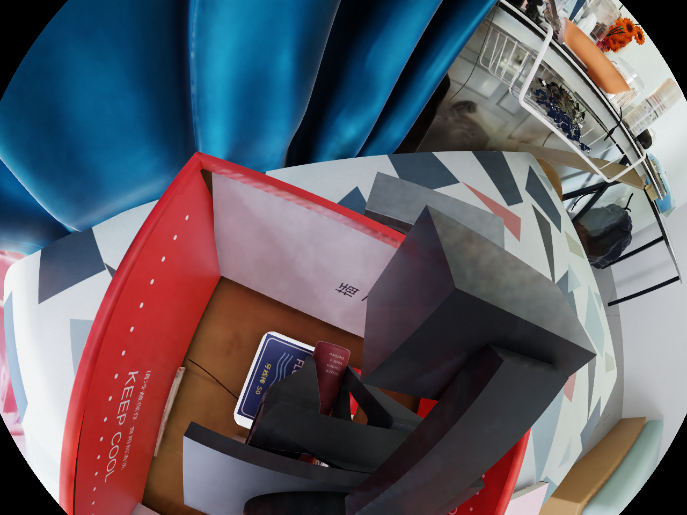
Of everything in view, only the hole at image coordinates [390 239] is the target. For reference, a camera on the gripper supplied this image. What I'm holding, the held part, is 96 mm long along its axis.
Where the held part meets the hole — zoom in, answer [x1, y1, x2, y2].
[250, 210, 480, 440]
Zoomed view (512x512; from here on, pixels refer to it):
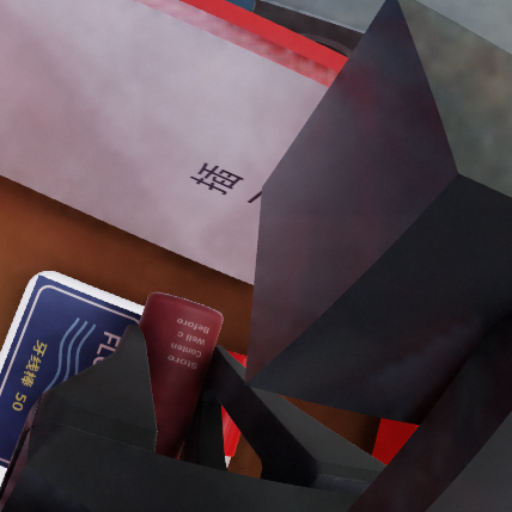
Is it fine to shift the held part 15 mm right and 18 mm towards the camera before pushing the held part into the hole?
Yes. It's already straight, so go ahead.
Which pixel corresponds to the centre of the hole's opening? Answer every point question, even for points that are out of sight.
(312, 65)
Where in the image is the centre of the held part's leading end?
(187, 302)
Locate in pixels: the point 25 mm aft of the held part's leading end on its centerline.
(160, 383)
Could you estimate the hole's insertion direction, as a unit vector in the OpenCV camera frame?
[0.30, -0.86, 0.42]
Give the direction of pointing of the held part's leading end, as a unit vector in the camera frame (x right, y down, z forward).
[0.30, -0.86, 0.41]
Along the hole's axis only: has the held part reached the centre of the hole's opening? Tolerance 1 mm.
no
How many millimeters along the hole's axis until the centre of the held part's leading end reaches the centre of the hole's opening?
76 mm
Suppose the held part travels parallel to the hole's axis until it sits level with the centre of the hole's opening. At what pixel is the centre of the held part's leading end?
(258, 80)
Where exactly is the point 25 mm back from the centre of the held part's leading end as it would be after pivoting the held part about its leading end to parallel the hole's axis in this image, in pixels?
(160, 383)
